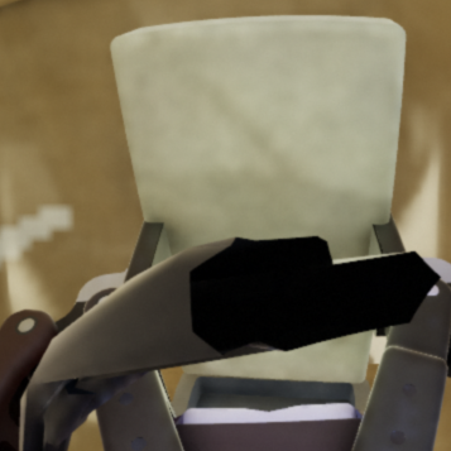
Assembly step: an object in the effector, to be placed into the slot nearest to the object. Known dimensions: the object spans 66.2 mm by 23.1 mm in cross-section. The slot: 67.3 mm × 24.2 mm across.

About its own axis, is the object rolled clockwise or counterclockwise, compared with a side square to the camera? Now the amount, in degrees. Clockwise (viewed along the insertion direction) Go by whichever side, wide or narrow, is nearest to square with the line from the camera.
8° clockwise
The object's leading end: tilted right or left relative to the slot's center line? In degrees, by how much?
0°
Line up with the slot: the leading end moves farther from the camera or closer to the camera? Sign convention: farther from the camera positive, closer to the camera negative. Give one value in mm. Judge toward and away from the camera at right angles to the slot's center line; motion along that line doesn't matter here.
-3.4
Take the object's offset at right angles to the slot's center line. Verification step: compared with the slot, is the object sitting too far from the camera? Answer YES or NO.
YES
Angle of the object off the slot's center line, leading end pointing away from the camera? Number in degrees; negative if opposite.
+2
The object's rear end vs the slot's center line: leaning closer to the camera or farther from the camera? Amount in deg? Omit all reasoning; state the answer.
2° closer
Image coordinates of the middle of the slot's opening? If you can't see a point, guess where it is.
x=271, y=402
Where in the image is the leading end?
x=274, y=357
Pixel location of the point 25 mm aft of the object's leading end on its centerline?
x=272, y=307
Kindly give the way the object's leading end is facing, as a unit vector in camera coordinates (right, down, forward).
[0.05, 0.73, 0.68]
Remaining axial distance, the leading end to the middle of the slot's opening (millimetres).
22.0 mm
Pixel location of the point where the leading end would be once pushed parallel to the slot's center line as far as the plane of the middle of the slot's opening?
x=276, y=395
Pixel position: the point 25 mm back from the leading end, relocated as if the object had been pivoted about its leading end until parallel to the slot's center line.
x=272, y=305
